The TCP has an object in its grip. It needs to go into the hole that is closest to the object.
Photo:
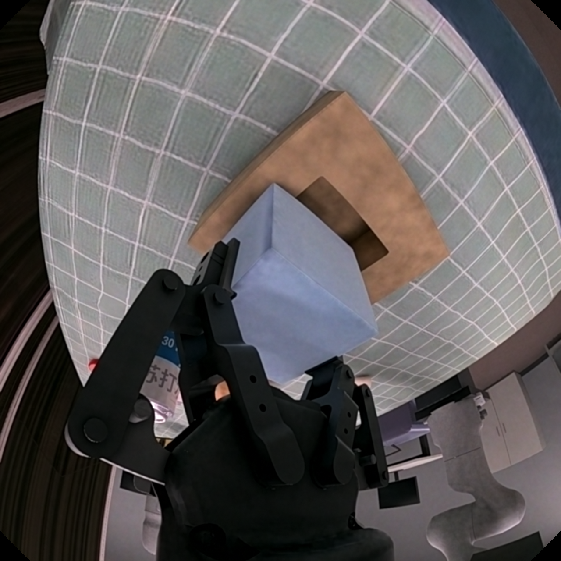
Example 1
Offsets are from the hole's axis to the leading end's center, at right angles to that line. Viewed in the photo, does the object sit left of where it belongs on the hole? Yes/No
Yes
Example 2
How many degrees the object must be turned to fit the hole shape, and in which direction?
3° clockwise
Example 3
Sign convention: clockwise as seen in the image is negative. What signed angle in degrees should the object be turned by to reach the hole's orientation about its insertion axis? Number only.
-3
